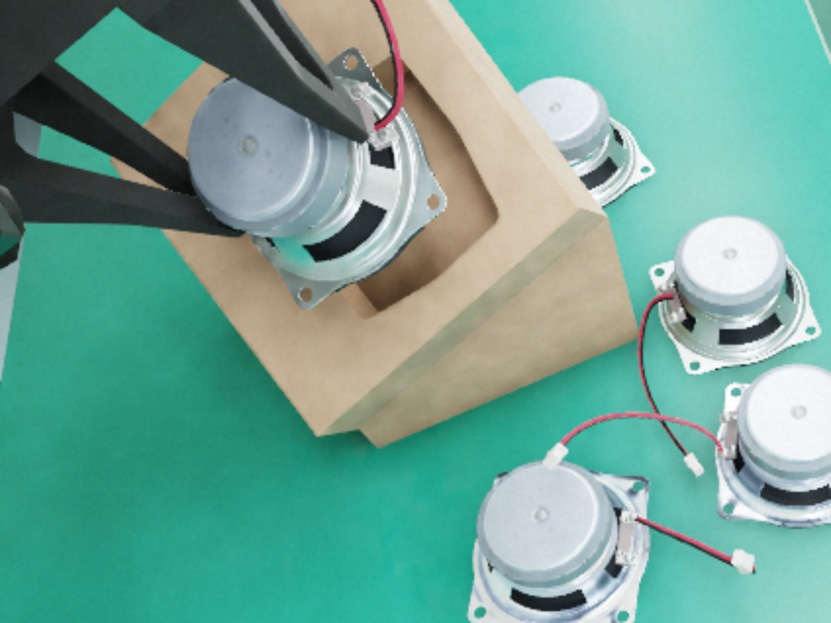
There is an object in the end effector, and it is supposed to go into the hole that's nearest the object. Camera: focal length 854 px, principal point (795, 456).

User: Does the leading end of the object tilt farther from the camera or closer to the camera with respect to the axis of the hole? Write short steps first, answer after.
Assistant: If it were straight, the object would be seen about 37° from end-on
It's seen about 40° from end-on
Its rear end leans 40 - 37 = 3° farther from the camera, so its leading end points closer to the camera
Answer: closer
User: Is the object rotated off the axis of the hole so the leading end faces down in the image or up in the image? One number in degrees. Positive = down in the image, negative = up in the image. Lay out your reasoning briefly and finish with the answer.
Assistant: Leading end at (335, 182)
50 mm back along its center line: (204, 128)
If it were straight, that would be at (207, 150)
The difference has a component of 21.2 px up in the image
At about 3.85 px/mm, that's 21.2 / 3.85 = 5.5 mm
Its rear end leans asin(5.5 / 50) = 6° that way, so its leading end points down in the image
Answer: 6
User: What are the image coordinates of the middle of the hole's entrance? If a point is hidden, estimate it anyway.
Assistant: (379, 190)
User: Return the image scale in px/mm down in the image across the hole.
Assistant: 3.0
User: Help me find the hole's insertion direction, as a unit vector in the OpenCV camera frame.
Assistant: [0.16, -0.14, 0.98]
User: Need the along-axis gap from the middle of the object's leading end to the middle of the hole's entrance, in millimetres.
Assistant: 17.4 mm
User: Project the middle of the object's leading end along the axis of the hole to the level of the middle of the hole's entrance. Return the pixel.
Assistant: (369, 191)
